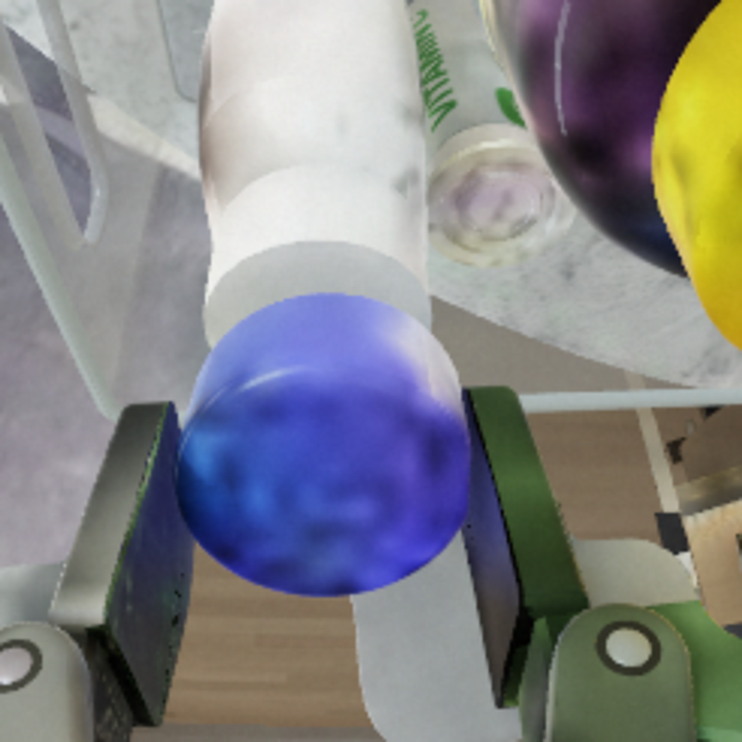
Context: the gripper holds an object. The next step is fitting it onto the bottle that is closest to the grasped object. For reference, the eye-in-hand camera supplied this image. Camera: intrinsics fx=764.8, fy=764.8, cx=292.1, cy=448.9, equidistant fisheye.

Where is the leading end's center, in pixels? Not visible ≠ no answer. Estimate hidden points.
(326, 417)

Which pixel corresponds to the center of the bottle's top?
(318, 328)

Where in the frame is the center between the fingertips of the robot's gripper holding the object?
(325, 444)

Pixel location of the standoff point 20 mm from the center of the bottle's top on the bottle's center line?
(321, 438)

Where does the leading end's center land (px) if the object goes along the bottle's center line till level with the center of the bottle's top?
(324, 330)

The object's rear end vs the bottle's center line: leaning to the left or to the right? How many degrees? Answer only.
Left, 2°

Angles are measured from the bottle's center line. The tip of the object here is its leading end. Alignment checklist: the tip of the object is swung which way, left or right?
right

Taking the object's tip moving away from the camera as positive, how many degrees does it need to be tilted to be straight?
-18°
